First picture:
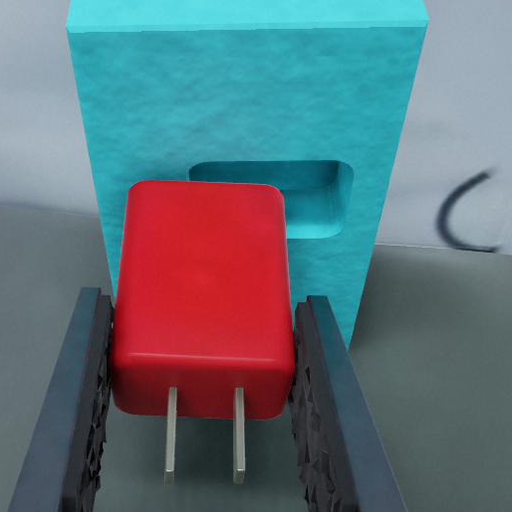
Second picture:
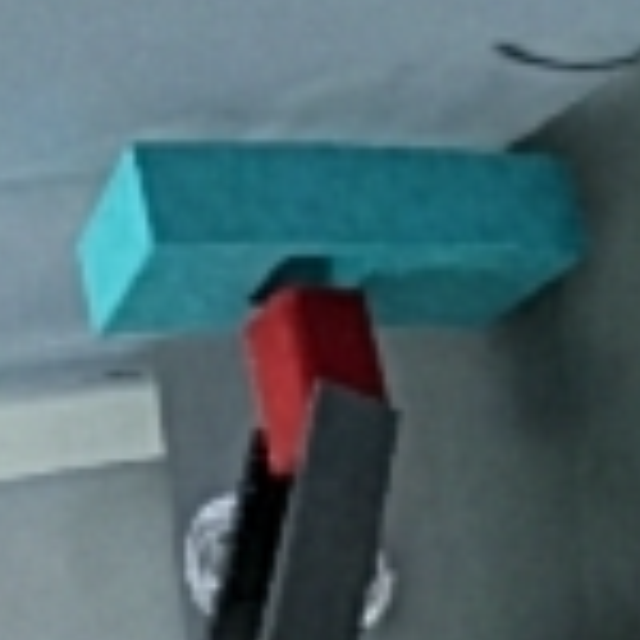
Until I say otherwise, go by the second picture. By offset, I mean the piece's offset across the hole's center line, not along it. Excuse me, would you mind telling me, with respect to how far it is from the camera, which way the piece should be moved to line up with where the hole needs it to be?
Nearer the camera
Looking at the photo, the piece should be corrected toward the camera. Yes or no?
Yes
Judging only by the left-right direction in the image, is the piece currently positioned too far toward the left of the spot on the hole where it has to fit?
Yes
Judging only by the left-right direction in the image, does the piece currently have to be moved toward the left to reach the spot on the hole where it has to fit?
No
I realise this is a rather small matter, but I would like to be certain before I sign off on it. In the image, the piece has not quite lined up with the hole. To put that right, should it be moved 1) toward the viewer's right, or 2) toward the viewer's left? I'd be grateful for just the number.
1
